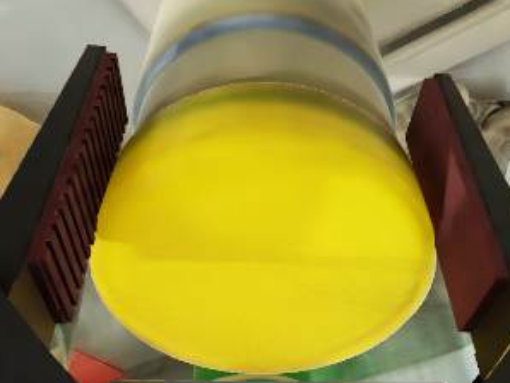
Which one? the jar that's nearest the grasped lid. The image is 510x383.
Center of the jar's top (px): [267, 197]
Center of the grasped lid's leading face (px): [266, 220]
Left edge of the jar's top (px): [127, 199]
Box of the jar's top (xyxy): [125, 73, 405, 280]
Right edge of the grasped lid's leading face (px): [416, 219]
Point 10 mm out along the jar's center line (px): [268, 220]
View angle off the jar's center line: 43.3°
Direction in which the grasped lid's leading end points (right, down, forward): [-0.05, -0.71, 0.70]
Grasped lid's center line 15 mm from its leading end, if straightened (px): [267, 258]
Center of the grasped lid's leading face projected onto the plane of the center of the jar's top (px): [266, 200]
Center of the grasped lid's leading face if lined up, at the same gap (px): [268, 218]
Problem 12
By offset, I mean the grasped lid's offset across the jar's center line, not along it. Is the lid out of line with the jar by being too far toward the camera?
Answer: No
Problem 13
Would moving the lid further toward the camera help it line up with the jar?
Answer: Yes
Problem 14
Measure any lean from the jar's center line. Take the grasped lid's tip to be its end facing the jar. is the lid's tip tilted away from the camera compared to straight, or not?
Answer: yes
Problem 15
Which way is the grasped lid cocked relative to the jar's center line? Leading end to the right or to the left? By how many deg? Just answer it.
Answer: 0.7° right
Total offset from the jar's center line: 1.3 mm
